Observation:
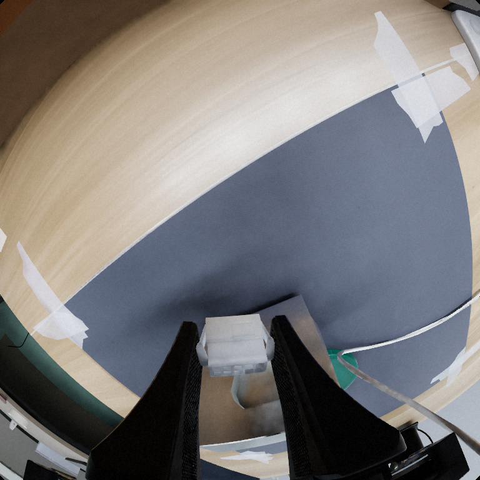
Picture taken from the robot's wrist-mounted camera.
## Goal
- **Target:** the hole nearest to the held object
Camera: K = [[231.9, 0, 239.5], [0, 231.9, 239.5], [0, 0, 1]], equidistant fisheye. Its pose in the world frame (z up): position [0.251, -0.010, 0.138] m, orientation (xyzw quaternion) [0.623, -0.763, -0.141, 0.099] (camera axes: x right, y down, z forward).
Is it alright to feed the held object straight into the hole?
No. Tilt the held object's tail end 24.0° left, pivoting on its leading end. Then push it straight in.
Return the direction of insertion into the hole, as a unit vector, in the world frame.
[-0.96, -0.21, -0.20]
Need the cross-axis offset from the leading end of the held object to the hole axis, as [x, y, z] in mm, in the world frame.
[0.0, 0.0, -0.1]
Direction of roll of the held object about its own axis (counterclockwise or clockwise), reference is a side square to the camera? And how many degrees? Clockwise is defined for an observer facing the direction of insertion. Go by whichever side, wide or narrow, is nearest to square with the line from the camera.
Counterclockwise, 4.4°
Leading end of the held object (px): (235,352)
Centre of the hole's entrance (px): (262,379)
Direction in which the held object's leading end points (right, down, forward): [0.00, 0.85, 0.52]
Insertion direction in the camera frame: [0.40, 0.78, 0.48]
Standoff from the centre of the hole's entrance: 34 mm
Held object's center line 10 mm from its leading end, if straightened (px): (225,341)
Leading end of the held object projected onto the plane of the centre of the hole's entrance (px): (262,379)
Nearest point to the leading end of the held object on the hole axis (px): (235,352)
